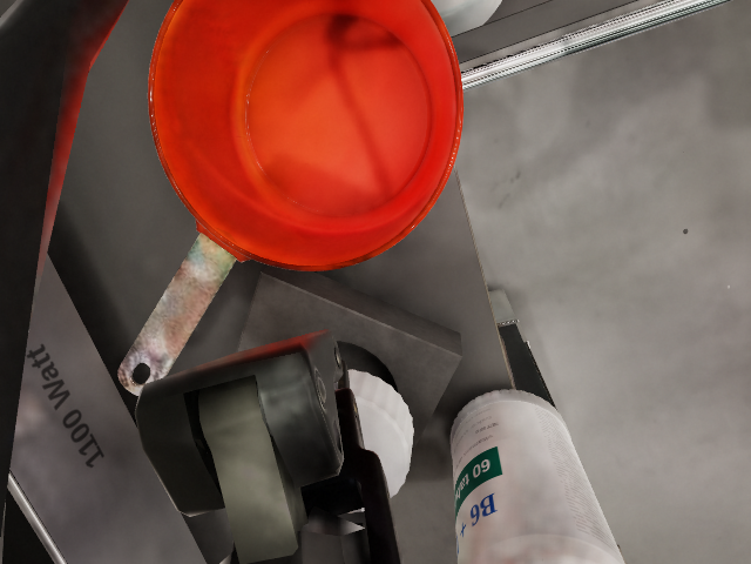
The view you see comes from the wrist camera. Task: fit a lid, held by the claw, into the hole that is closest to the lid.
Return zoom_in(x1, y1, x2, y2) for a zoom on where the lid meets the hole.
zoom_in(250, 274, 540, 564)
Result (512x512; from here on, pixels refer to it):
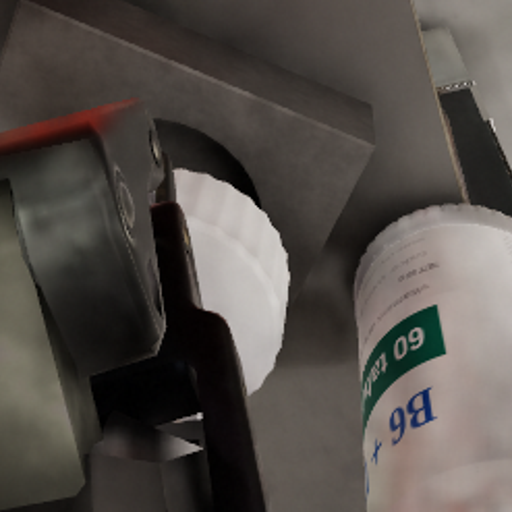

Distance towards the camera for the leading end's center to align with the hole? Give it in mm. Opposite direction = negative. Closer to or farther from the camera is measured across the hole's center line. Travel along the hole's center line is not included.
3

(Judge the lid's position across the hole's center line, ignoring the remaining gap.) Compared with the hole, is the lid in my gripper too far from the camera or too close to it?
It's too far from the camera.

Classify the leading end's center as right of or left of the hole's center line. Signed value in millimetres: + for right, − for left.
9

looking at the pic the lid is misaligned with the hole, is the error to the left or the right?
to the right

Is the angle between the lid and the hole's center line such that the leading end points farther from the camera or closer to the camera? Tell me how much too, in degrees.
farther, 3 degrees

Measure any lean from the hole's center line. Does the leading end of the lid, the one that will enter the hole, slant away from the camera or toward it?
away

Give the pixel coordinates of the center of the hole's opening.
(154, 216)

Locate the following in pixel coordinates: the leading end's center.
(176, 270)

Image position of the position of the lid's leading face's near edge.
(210, 174)

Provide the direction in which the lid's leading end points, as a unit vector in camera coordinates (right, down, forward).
[0.12, -0.26, 0.96]

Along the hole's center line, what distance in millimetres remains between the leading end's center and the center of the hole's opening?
12 mm

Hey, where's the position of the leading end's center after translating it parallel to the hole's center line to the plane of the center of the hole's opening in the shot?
(185, 240)

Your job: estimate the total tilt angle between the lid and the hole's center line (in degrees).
3 degrees
